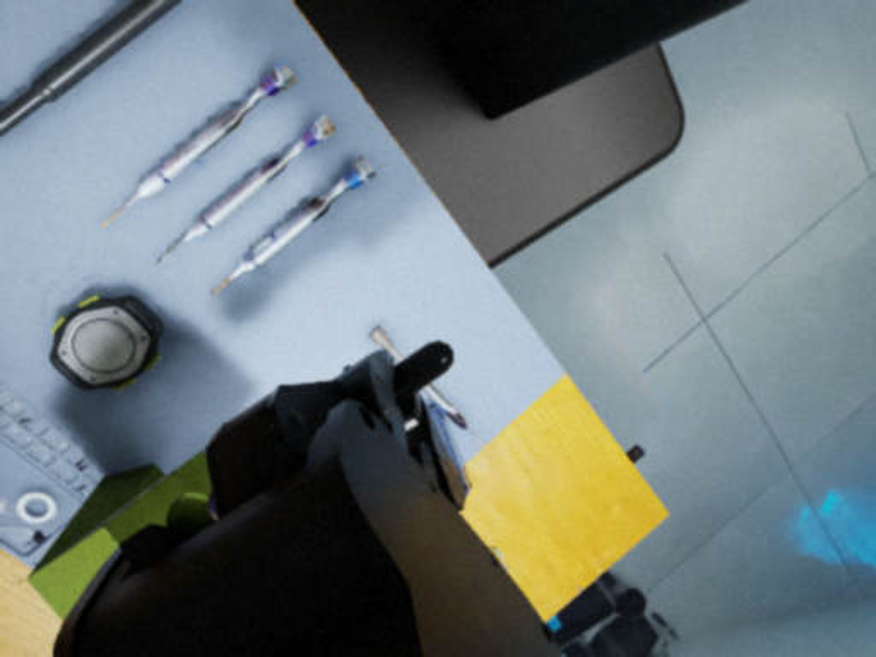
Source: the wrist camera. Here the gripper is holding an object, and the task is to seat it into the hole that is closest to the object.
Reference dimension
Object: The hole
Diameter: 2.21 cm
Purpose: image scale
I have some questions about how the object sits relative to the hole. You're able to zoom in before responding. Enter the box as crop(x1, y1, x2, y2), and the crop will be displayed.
crop(110, 420, 290, 600)
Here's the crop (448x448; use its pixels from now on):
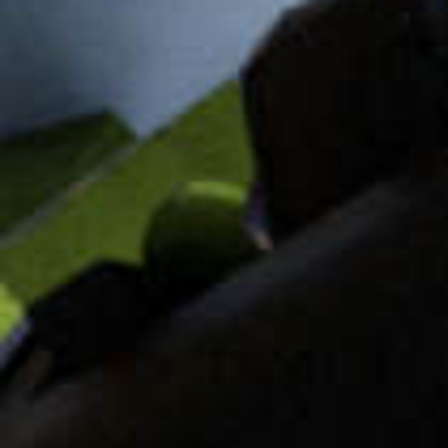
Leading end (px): x=260, y=224
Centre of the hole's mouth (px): x=212, y=252
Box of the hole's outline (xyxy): [141, 181, 278, 326]
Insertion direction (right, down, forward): [-0.77, 0.50, 0.40]
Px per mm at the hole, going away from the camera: 6.1
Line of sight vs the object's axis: 60°
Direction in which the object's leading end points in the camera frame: [-0.82, 0.57, 0.03]
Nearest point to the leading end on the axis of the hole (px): x=261, y=222
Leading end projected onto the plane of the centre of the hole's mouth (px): x=212, y=253
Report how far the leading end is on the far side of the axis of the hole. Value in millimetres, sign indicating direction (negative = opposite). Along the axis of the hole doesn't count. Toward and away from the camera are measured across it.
-0.3
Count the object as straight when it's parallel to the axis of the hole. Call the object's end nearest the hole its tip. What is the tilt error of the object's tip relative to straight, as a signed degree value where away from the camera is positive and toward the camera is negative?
-22°
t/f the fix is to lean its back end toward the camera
true
